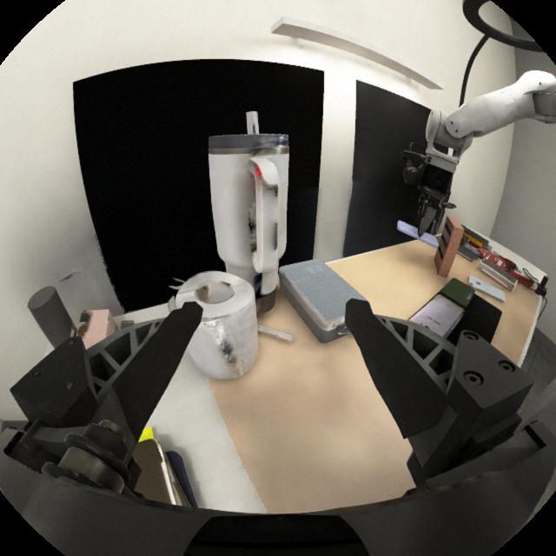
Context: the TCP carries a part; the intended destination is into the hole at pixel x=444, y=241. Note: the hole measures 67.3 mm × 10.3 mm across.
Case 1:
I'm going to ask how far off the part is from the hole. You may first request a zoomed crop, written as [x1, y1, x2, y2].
[380, 180, 480, 280]
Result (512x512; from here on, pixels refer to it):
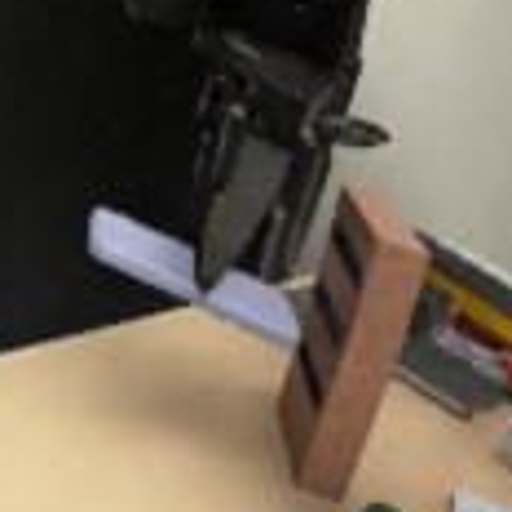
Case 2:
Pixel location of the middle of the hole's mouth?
[328, 313]
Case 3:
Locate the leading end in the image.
[292, 324]
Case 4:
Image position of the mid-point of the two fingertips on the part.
[192, 281]
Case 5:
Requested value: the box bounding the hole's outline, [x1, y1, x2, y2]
[316, 283, 340, 348]
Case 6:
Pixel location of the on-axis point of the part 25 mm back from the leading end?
[249, 302]
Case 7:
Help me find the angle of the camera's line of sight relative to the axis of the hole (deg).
76
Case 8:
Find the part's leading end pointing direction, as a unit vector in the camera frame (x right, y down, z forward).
[0.88, 0.40, -0.27]
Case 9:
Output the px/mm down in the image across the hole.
2.1
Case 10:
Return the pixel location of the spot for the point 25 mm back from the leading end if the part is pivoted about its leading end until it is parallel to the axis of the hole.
[246, 310]
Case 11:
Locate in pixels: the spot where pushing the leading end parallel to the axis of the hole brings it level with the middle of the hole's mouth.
[318, 332]
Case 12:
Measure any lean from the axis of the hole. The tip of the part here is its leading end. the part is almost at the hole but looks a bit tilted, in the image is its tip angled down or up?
its tip is angled down.
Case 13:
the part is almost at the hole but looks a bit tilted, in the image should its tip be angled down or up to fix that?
its tip should be angled up.
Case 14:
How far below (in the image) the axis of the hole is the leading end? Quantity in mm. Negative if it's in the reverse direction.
10.1
